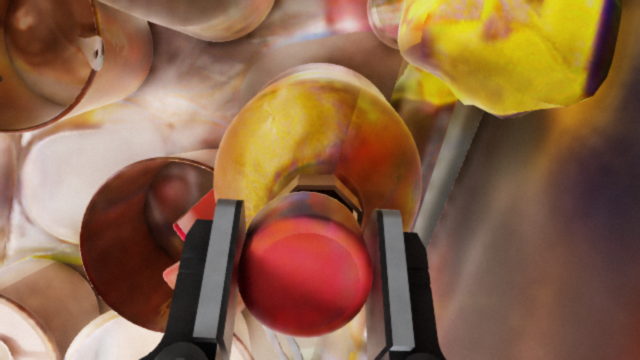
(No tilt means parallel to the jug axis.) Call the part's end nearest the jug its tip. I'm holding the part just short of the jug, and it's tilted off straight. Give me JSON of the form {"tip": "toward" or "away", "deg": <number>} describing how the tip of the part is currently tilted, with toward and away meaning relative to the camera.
{"tip": "toward", "deg": 4}
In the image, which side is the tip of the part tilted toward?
Left
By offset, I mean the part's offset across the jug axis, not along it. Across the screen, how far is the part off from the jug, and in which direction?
3.3 mm to the left
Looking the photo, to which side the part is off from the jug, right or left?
Left
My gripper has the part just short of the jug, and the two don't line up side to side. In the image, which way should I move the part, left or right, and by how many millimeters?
Right, 3.3 mm
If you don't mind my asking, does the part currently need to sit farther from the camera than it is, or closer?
closer
